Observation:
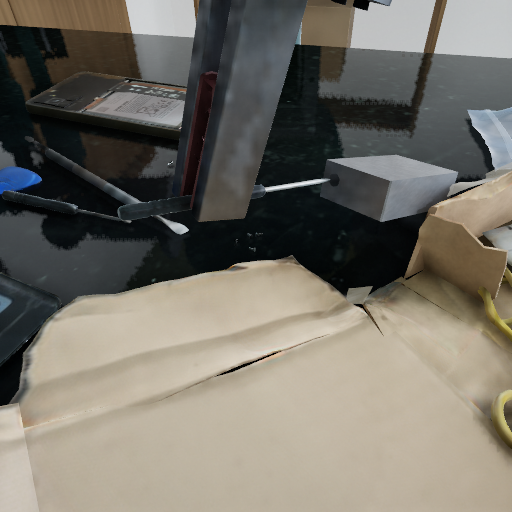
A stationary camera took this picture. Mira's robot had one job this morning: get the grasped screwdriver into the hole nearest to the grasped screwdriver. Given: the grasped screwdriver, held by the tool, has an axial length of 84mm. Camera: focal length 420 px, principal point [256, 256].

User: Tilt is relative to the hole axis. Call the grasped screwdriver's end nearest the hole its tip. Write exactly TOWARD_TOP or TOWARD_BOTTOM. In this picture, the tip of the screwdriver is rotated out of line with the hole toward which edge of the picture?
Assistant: TOWARD_TOP
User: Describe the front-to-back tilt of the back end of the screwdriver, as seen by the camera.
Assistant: Leaning away from the camera
